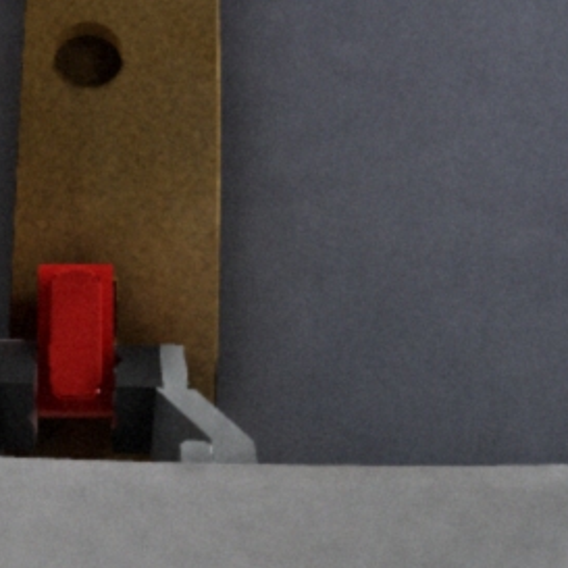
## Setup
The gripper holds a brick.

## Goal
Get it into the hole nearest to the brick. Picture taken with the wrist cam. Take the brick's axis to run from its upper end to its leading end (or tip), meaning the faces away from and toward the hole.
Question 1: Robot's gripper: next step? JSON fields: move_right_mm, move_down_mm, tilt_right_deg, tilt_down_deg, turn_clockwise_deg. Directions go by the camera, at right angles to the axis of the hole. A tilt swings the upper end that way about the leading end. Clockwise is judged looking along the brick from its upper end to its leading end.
{"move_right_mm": 0.1, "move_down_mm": -0.4, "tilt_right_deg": 0, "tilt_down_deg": 6, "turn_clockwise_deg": 2}
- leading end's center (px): [76, 345]
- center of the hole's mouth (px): [77, 346]
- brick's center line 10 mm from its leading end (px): [75, 336]
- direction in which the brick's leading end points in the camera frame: [0.01, 0.20, 0.98]
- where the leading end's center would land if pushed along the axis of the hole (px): [76, 348]
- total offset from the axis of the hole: 0.4 mm
